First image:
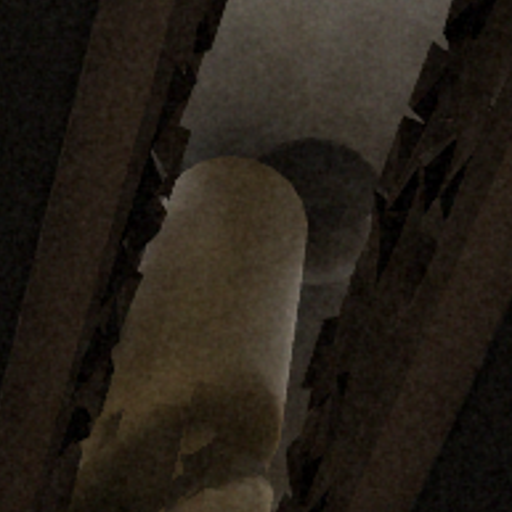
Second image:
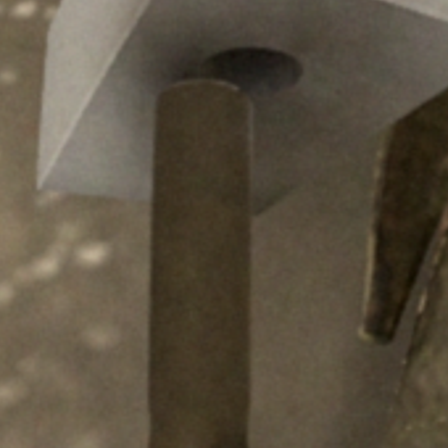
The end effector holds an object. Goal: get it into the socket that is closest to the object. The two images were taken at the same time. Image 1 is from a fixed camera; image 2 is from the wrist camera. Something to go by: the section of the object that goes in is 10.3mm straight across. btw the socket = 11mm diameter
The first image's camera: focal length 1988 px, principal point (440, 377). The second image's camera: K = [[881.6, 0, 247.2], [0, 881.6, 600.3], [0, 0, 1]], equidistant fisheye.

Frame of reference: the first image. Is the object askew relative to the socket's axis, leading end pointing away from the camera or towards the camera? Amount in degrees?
Away, 1°
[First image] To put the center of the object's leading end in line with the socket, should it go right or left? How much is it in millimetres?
Right, 5 mm
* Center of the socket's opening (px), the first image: (312, 212)
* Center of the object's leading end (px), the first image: (234, 223)
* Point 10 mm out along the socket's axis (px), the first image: (305, 261)
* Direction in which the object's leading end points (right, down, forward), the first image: [-0.02, -0.39, 0.92]
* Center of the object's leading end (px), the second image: (202, 98)
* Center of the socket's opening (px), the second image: (250, 72)
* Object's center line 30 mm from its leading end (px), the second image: (199, 364)
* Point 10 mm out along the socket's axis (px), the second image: (250, 153)
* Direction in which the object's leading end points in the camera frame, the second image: [0.00, -1.00, -0.07]
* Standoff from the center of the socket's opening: 2 mm
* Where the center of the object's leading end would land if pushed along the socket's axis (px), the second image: (203, 79)
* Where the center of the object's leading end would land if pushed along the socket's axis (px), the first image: (237, 212)
